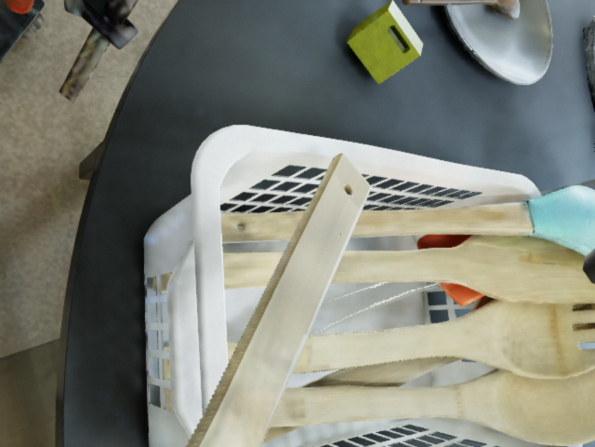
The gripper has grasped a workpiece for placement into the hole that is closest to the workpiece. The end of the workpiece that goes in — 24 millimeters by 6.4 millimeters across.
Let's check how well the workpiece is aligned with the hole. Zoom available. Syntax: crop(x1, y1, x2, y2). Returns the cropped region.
crop(170, 0, 510, 340)
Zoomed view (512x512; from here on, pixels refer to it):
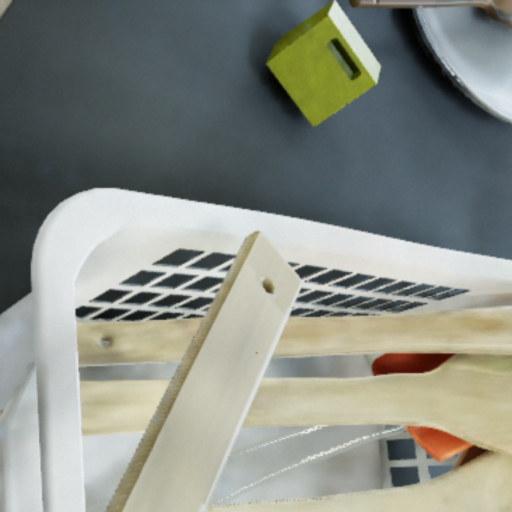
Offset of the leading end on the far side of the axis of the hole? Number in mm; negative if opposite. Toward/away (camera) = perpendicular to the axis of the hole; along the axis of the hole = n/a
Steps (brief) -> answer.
Leading end at [275, 258], hole at [344, 59]
Gap along the axis ≈ 221.3 mm
Pushed straight in, it lands at [345, 54]
Its miss has a component of 5.2 px to the near side
Scale that way ≈ 1.93 px/mm
Offset = 5.2 / 1.93 = 2.7 mm
=> -2.7
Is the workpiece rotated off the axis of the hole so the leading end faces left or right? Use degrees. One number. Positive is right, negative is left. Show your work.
Leading end at [275, 258]
50 mm back along its center line: [230, 346]
If it were straight, that would be at [244, 349]
The difference has a component of 14.8 px left
At about 3.7 px/mm, that's 14.8 / 3.7 = 4.0 mm
Its tail end leans asin(4.0 / 50) = 5° that way, so its leading end points right
=> 5
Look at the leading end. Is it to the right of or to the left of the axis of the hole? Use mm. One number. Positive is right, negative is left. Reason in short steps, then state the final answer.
Leading end at [275, 258], hole at [344, 59]
Gap along the axis ≈ 221.3 mm
Pushed straight in, it lands at [345, 54]
Its miss has a component of 0.2 px right
Scale that way ≈ 1.88 px/mm
Offset = 0.2 / 1.88 = 0.1 mm
=> 0.1
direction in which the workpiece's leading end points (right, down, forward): [0.33, -0.55, 0.77]
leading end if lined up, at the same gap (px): [273, 265]
